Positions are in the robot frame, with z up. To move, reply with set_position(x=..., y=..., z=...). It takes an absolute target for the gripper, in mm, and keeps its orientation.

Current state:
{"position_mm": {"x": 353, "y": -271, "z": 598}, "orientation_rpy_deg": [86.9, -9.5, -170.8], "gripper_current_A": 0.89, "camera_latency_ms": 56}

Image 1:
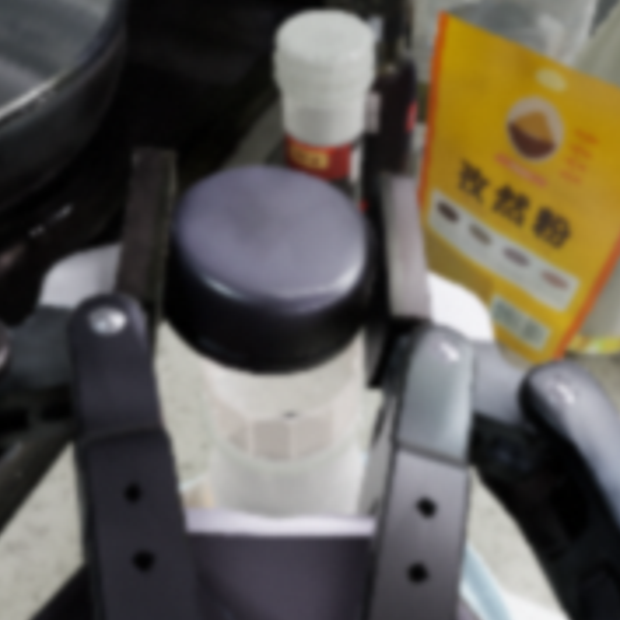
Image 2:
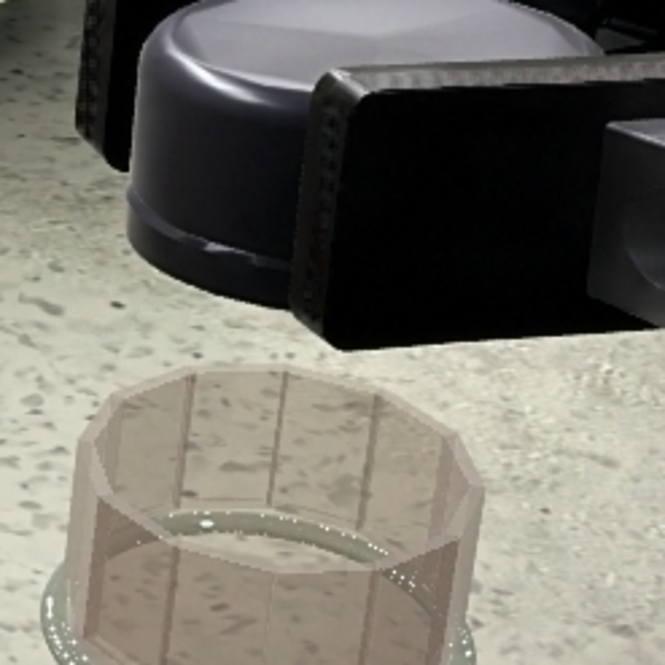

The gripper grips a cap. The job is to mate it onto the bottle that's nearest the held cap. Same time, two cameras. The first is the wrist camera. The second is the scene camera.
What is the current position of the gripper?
{"x": 353, "y": -271, "z": 598}
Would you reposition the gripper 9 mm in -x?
set_position(x=344, y=-271, z=598)
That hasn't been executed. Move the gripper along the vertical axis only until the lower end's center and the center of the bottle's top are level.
set_position(x=353, y=-271, z=574)
